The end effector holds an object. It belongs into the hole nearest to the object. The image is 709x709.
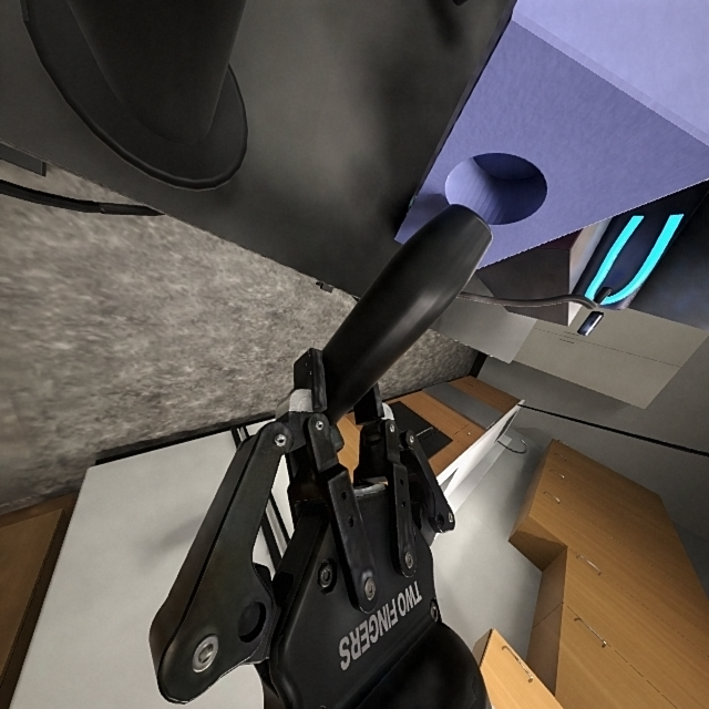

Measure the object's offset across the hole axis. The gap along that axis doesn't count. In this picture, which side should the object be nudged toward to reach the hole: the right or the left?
It should be nudged toward the right.
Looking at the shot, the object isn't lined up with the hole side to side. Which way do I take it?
Right
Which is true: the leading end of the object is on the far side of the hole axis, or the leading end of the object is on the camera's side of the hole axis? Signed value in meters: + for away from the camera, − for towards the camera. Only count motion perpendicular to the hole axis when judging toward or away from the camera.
0.005
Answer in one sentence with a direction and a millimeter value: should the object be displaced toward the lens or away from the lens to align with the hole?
It should be displaced 5 mm toward the lens.
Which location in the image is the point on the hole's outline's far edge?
(475, 221)
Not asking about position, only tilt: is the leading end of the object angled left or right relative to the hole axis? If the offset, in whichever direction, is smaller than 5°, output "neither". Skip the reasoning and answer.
right
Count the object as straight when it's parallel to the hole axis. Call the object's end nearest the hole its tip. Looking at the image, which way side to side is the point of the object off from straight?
Right
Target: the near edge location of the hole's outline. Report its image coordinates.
(511, 154)
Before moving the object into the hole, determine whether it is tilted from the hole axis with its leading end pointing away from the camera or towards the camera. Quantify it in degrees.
towards, 12.7°
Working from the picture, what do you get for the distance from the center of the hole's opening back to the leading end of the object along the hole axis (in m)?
0.009 m
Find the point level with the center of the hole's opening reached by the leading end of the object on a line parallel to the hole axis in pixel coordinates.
(481, 201)
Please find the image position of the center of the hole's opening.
(489, 195)
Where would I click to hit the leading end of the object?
(471, 221)
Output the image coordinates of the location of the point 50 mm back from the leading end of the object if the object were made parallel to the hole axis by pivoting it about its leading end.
(419, 324)
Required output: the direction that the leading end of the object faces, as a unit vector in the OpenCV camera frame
[0.58, -0.70, -0.41]
